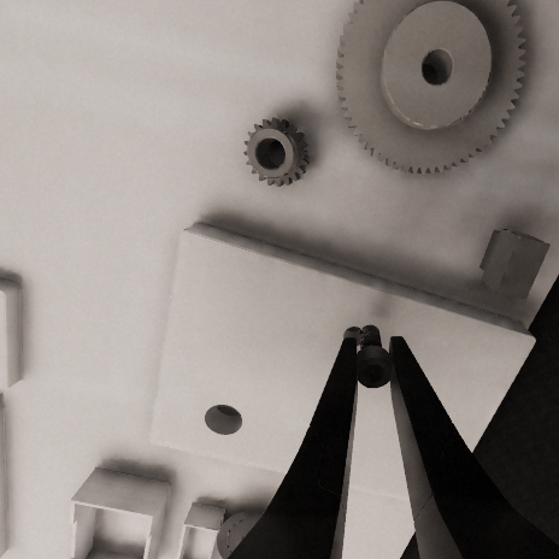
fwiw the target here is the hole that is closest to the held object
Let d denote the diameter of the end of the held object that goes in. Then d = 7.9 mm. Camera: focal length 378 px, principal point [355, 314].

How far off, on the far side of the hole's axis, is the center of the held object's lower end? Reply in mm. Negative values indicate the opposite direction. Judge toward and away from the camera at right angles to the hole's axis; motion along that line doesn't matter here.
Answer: -4.7

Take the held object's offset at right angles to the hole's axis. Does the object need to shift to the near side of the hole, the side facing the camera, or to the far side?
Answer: far

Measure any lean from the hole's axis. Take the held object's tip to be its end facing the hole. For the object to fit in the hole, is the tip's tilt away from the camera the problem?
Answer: No

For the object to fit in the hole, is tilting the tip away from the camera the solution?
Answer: Yes

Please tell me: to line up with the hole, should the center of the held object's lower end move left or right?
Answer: left

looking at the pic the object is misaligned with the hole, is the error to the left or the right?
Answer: to the right

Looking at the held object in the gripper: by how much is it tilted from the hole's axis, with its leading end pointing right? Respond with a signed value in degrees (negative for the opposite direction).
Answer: 1
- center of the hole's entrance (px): [354, 336]
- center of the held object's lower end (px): [369, 333]
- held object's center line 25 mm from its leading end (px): [373, 367]
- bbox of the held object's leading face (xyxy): [359, 324, 379, 341]
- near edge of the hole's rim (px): [353, 326]
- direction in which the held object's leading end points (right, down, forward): [-0.02, -0.42, 0.91]
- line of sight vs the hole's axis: 27 deg
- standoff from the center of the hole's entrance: 7.4 mm
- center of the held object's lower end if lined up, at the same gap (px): [354, 344]
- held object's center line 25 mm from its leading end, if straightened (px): [374, 365]
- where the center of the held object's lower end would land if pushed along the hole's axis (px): [368, 325]
